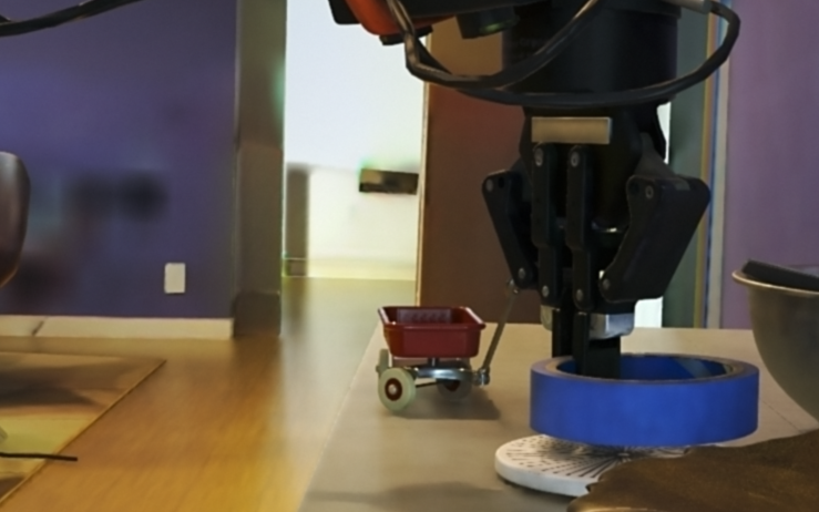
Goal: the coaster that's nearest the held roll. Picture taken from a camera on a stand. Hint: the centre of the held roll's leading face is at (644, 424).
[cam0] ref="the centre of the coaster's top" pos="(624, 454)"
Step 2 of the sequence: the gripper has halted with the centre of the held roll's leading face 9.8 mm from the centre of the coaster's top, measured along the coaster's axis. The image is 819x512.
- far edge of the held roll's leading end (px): (644, 405)
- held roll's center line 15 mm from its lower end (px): (644, 389)
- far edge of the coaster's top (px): (626, 431)
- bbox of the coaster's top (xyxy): [497, 430, 752, 483]
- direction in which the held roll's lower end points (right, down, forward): [-0.01, 1.00, 0.08]
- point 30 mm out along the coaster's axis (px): (627, 381)
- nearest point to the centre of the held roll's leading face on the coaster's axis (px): (625, 430)
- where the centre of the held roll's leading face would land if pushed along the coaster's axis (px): (643, 448)
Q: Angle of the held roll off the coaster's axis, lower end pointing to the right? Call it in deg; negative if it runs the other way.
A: 1.7
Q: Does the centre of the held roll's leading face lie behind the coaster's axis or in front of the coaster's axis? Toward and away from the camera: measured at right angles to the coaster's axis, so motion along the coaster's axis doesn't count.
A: behind
